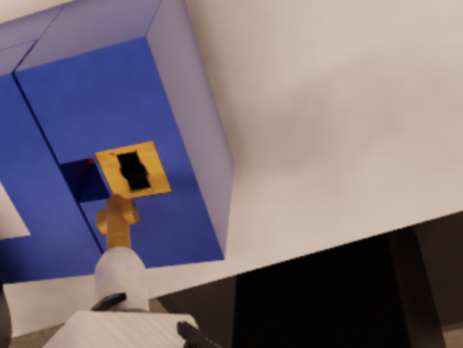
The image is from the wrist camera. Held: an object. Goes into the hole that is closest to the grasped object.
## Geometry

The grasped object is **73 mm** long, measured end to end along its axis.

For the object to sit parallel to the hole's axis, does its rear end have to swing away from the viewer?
Yes

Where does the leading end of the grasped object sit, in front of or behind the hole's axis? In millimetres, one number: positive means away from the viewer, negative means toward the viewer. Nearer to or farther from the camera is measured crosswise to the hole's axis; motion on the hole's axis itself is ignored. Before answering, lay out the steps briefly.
Leading end at [116, 197], hole at [133, 172]
Gap along the axis ≈ 9.7 mm
Pushed straight in, it lands at [123, 176]
Its miss has a component of 7.2 px away from the viewer
Scale that way ≈ 2.71 px/mm
Offset = 7.2 / 2.71 = 2.7 mm
Answer: +2.7

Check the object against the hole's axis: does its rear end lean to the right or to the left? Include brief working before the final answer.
Leading end at [116, 197]
30 mm back along its center line: [120, 274]
If it were straight, that would be at [89, 275]
The difference has a component of 28.9 px to the right
At about 4.21 px/mm, that's 28.9 / 4.21 = 6.9 mm
Its rear end leans asin(6.9 / 30) = 13° that way, so its leading end points to the left
Answer: Right
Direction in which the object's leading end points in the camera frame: [-0.03, -0.60, 0.80]
